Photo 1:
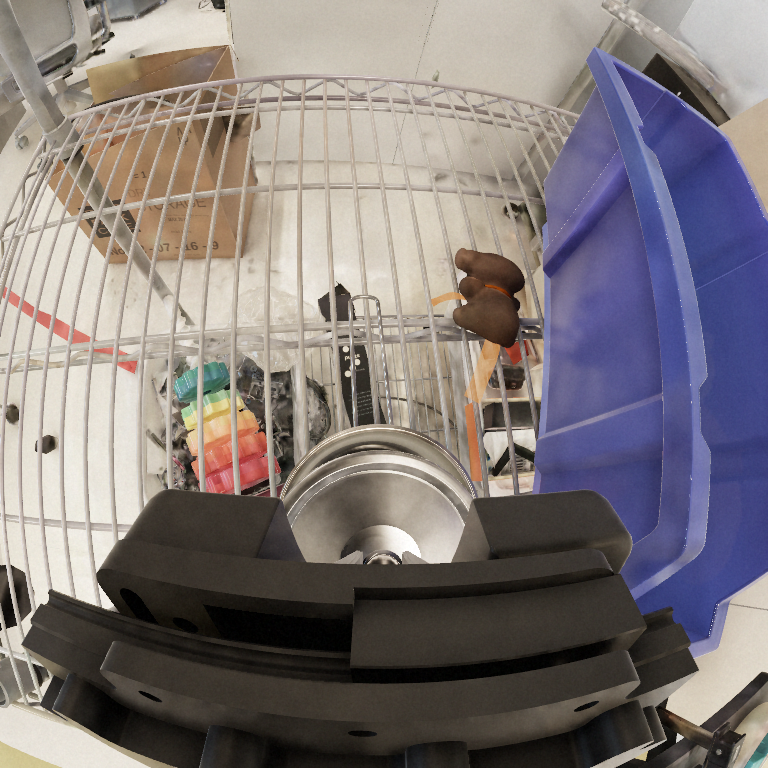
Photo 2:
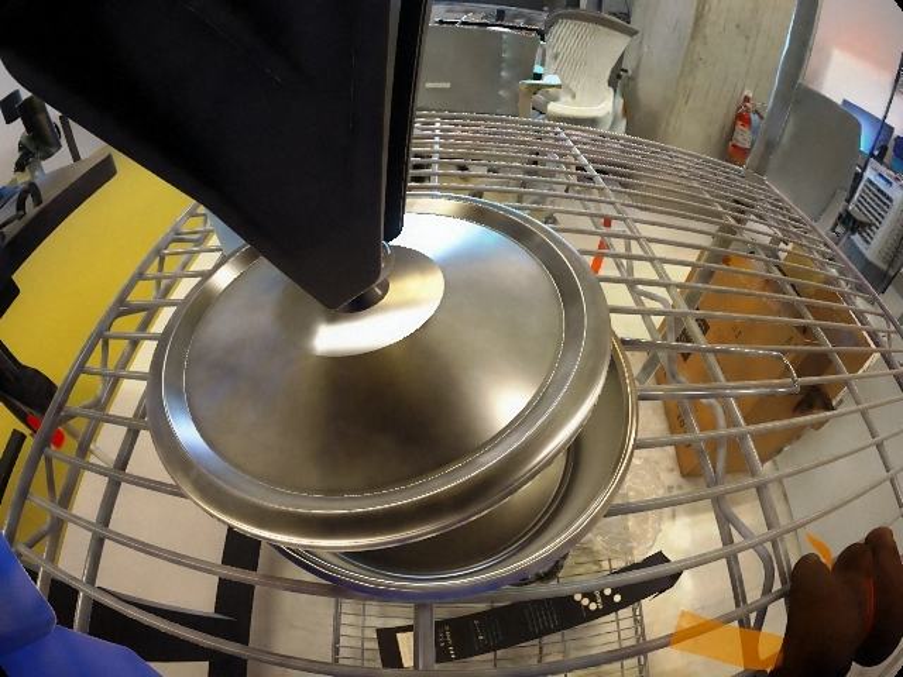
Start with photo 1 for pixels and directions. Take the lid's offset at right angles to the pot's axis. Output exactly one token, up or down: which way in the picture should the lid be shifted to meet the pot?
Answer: up
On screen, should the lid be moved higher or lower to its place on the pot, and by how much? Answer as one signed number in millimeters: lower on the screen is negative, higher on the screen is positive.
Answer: +13.3 mm
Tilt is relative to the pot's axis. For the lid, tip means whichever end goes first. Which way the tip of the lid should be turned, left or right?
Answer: It should be turned to the left.
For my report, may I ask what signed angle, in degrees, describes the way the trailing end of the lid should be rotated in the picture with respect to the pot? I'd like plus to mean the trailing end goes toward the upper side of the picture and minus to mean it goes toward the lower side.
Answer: +6°
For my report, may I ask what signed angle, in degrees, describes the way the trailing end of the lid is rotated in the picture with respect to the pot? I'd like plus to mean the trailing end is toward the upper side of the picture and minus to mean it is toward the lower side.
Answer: -6°
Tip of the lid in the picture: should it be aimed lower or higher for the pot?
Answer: lower
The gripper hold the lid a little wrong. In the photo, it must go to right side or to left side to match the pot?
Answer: Right side
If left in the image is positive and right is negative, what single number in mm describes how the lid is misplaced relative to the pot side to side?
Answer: +3.0 mm
